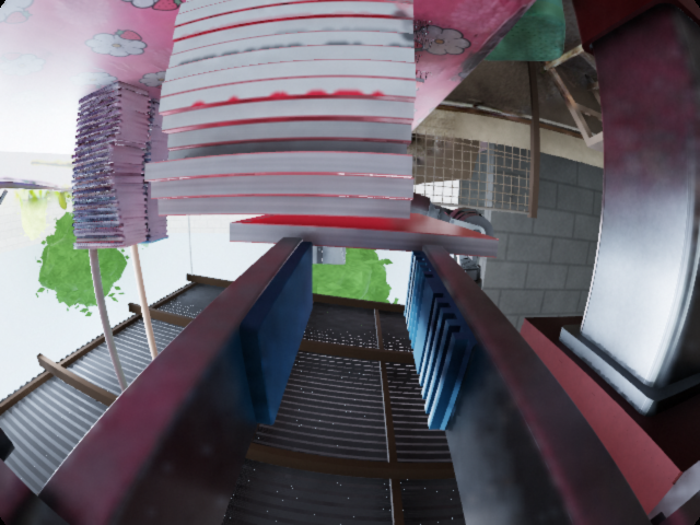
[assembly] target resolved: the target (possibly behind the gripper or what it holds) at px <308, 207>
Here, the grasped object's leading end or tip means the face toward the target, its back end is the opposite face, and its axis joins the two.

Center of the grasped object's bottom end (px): [363, 214]
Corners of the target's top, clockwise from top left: [156, 216], [270, 203], [381, 206], [411, 220]
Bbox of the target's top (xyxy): [156, 203, 411, 220]
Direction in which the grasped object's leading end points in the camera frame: [0.05, -0.97, -0.22]
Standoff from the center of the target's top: 2.6 mm
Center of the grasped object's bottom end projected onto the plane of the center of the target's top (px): [363, 209]
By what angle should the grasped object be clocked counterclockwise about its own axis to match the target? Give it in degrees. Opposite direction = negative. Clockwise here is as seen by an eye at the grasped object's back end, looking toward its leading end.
+0.5
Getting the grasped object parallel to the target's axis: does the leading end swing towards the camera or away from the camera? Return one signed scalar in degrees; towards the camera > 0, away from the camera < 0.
-0.2
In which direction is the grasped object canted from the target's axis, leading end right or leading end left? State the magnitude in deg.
1.0° right
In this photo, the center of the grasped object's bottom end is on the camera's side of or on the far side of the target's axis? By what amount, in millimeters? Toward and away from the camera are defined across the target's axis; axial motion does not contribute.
Hard to tell from this view: somewhere between 13.0 mm to the camera's side and 10.0 mm to the far side. I'd look again from closer, or from another side.
